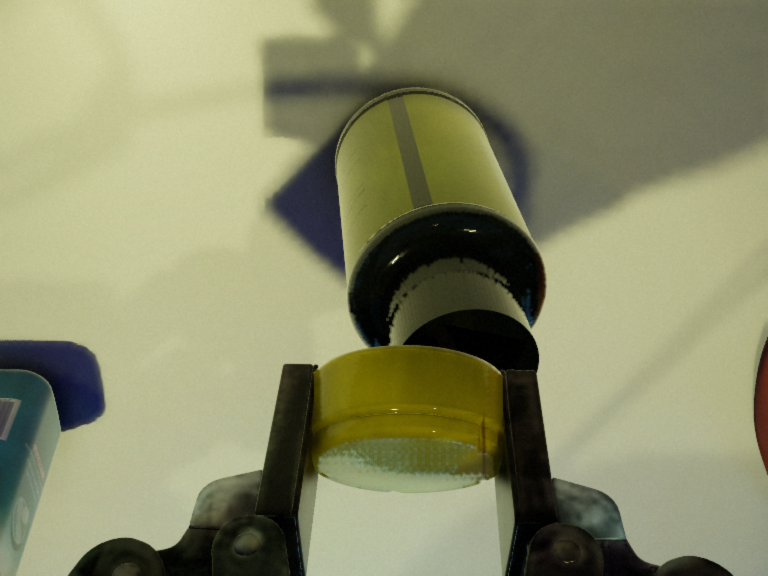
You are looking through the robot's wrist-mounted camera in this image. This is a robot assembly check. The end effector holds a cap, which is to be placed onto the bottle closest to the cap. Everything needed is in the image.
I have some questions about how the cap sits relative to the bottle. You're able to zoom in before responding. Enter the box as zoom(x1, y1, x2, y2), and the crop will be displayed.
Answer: zoom(100, 80, 550, 530)
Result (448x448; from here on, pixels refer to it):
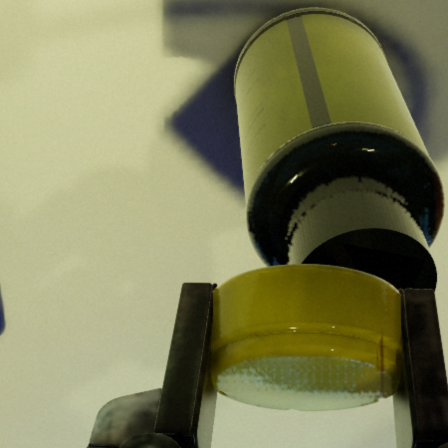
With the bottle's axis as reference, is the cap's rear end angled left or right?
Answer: left
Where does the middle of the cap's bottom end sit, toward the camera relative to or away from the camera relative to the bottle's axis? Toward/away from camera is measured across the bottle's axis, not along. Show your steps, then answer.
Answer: Leading end at (306, 305), bottle at (364, 287)
Gap along the axis ≈ 10.4 mm
Pushed straight on, it lands at (300, 273)
Its miss has a component of 26.6 px toward the camera
Scale that way ≈ 3.48 px/mm
Offset = 26.6 / 3.48 = 7.6 mm
Final answer: toward
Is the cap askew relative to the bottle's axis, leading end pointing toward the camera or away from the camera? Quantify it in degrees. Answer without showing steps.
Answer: toward, 25°
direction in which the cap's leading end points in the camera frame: [0.02, -0.87, 0.49]
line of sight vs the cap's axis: 67°
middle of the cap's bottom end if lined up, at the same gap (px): (372, 318)
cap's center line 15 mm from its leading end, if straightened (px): (314, 356)
